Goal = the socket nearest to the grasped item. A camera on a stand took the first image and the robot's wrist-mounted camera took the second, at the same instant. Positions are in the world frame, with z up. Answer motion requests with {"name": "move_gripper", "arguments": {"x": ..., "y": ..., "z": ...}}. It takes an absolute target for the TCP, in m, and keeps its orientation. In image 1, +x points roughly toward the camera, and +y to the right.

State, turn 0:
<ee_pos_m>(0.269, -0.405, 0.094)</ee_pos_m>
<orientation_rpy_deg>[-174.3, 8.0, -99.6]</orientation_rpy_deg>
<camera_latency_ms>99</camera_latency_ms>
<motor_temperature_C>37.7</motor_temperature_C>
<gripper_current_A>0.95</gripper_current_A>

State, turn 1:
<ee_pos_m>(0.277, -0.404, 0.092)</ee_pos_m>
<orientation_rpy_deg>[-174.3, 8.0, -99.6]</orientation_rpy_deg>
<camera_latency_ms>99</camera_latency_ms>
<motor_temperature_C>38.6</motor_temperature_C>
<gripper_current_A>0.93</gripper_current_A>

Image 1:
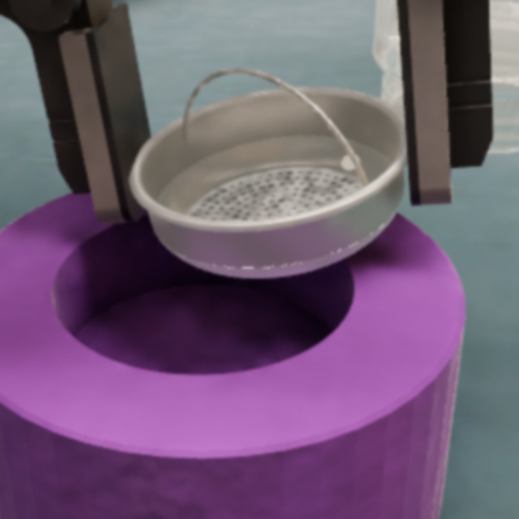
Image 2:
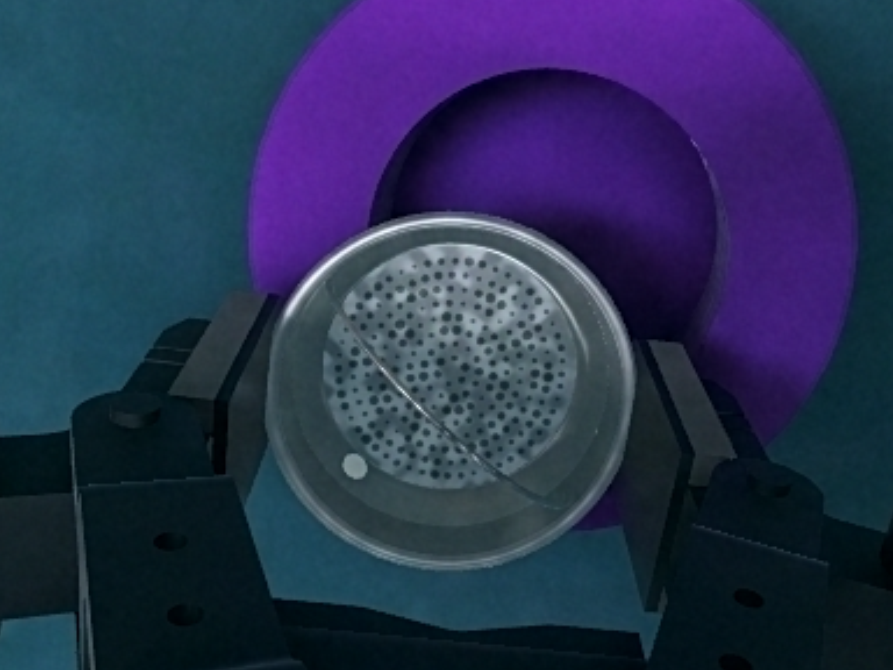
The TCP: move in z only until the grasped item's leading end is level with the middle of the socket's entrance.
{"name": "move_gripper", "arguments": {"x": 0.277, "y": -0.404, "z": 0.089}}
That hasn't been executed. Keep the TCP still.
{"name": "move_gripper", "arguments": {"x": 0.277, "y": -0.404, "z": 0.092}}
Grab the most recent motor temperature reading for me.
38.6 C
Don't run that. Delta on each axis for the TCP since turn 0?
(0.008, 0.001, -0.002)
